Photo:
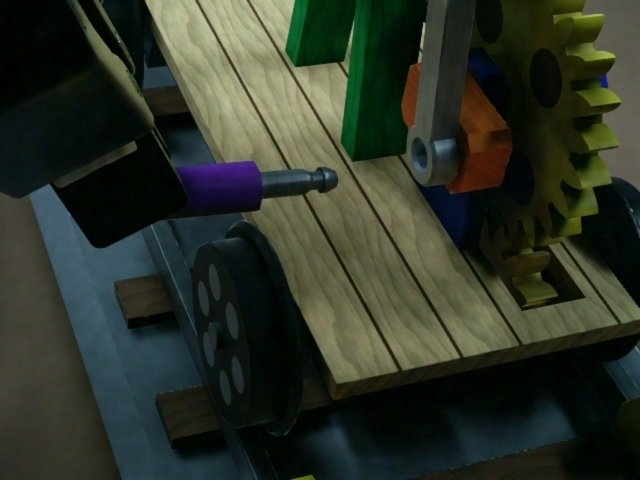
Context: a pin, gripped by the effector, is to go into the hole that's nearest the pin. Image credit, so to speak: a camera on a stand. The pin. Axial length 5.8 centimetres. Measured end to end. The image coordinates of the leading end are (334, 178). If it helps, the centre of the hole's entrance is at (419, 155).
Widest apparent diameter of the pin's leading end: 23 px
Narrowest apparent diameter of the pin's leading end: 10 px
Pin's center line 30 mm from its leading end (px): (209, 190)
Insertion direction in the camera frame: [0.93, -0.17, 0.34]
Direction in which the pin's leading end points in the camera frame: [0.91, -0.10, 0.40]
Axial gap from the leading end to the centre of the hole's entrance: 20.9 mm
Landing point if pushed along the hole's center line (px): (416, 165)
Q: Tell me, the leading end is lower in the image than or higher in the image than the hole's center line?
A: Lower
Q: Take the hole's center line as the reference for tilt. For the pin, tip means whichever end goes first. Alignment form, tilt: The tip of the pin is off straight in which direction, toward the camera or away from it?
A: The tip is off straight by 4° away from the camera.
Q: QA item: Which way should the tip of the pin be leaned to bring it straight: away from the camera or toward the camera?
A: The tip should be leaned 4° toward the camera.
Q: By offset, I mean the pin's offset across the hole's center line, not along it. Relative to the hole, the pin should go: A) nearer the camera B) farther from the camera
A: A
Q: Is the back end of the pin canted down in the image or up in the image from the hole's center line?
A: Up
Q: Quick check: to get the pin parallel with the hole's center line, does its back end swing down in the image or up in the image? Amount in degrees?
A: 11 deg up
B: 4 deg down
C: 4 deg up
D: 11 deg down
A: B
